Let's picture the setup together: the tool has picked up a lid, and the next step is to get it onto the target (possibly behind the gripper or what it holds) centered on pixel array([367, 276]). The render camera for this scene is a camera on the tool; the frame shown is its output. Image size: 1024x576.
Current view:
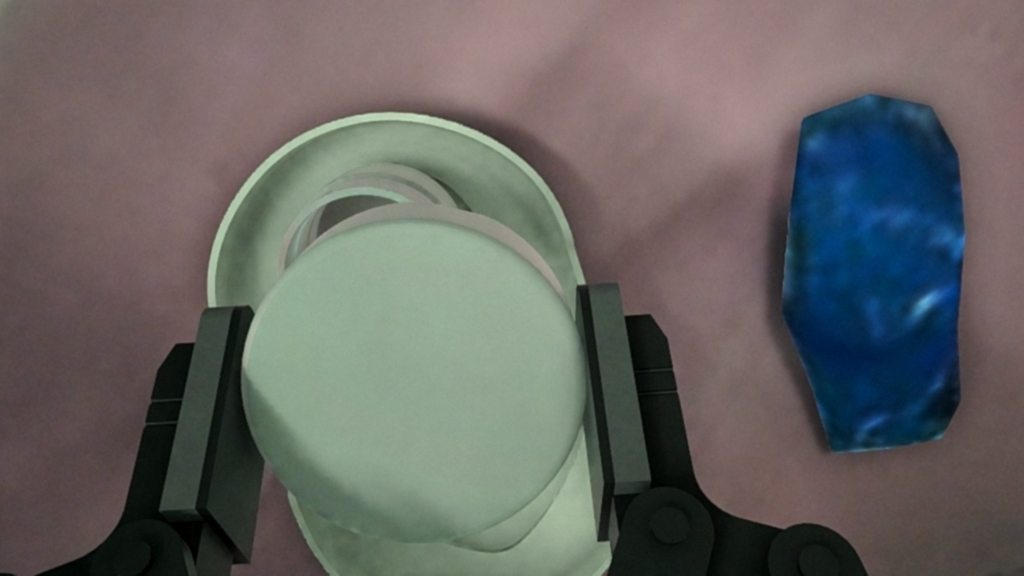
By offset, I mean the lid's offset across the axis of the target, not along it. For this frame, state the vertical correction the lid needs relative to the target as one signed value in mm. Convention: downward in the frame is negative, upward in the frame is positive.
-0.9 mm
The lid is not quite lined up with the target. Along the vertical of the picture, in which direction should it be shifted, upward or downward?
Downward
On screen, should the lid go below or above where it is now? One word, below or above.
below
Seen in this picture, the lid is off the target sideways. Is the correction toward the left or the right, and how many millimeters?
Toward the left, 19.1 mm
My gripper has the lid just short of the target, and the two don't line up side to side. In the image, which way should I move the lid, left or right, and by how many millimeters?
Left, 19.1 mm
